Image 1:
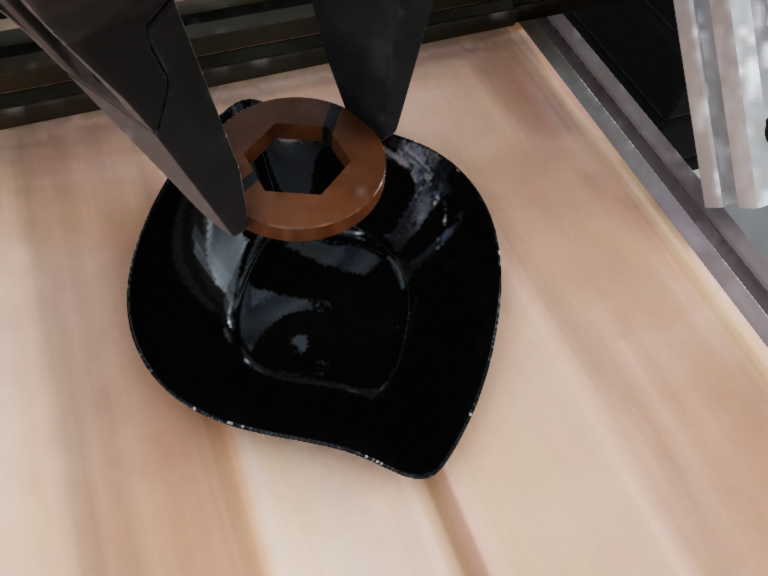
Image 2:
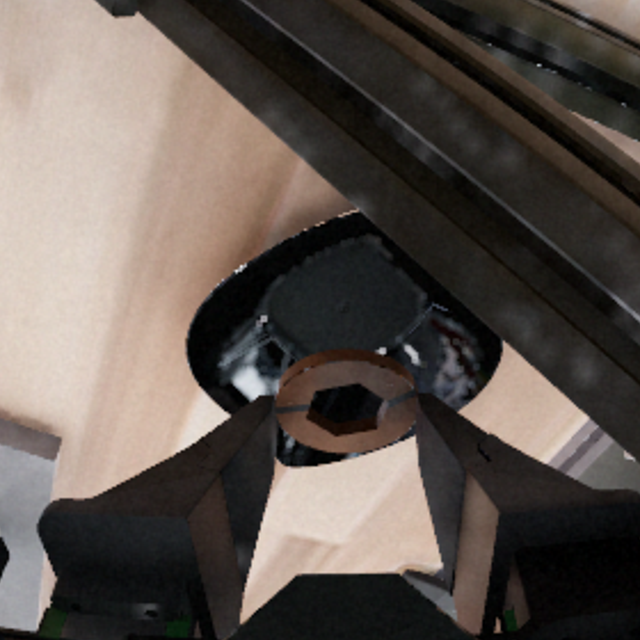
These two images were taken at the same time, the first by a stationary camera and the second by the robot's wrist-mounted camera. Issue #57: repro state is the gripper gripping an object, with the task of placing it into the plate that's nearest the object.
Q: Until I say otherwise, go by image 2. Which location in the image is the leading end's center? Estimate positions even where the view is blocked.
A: (346, 397)

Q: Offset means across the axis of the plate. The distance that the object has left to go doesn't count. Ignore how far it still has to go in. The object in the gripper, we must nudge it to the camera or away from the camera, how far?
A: Away from the camera, 7.8 mm.

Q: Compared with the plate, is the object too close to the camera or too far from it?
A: Too close

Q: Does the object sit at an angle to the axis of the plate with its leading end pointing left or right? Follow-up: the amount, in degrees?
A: 0 deg

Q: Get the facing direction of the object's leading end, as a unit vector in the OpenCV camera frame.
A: [-0.03, -0.59, 0.81]

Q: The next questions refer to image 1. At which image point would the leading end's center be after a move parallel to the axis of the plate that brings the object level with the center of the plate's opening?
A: (301, 235)

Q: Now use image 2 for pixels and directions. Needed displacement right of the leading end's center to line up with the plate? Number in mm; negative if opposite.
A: -0.7

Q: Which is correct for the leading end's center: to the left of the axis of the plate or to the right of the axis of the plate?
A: right

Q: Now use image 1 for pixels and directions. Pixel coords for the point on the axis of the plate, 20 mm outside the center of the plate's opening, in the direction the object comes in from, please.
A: (320, 201)

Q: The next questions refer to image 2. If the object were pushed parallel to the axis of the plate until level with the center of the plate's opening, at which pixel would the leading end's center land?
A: (346, 338)

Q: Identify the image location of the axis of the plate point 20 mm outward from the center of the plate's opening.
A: (344, 411)

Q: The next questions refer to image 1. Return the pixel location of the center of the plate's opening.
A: (320, 256)

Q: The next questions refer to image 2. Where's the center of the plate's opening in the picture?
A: (344, 358)

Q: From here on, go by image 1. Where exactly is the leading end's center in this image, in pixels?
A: (298, 173)
